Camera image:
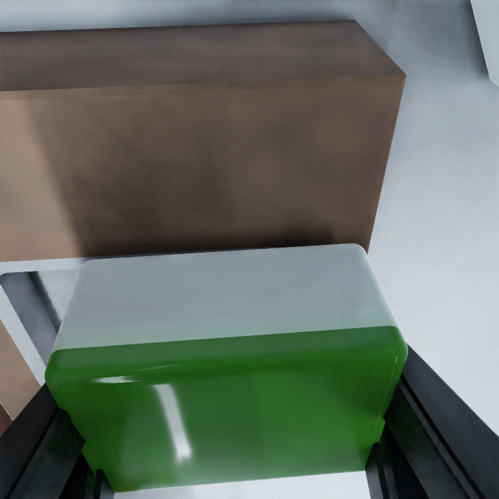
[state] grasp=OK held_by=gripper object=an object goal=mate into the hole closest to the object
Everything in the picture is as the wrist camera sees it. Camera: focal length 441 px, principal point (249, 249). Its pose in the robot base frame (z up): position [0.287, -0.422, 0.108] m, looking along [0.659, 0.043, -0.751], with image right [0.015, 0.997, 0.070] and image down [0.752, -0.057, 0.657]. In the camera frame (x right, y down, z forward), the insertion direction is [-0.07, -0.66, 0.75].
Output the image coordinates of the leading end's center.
(228, 315)
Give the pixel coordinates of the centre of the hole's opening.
(148, 327)
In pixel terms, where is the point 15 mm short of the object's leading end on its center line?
(231, 376)
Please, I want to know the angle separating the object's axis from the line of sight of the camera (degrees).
47.2
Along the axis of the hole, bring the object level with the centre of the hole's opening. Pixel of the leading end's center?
(227, 298)
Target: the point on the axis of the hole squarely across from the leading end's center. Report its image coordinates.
(145, 345)
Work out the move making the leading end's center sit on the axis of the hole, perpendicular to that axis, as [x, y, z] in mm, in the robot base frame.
[8.2, -18.6, 0.0]
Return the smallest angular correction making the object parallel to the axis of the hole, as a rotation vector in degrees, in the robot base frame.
[0, 2, 0]
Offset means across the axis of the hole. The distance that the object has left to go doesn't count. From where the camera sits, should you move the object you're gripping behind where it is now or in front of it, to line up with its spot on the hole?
Behind
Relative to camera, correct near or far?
Far
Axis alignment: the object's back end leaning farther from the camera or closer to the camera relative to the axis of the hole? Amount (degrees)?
2.5 degrees closer
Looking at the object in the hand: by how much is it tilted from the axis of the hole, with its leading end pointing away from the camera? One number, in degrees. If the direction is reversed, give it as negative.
2.5
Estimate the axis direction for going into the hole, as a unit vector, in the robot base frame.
[0.00, 0.00, -1.00]
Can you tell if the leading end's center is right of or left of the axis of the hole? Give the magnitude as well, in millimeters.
17 mm right
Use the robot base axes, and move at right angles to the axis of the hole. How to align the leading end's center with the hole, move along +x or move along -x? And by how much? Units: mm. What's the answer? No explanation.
8 mm +x
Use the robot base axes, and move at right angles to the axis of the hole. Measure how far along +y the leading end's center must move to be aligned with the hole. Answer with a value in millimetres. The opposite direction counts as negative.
-19
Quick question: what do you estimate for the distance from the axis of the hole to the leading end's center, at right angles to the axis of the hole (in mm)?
20
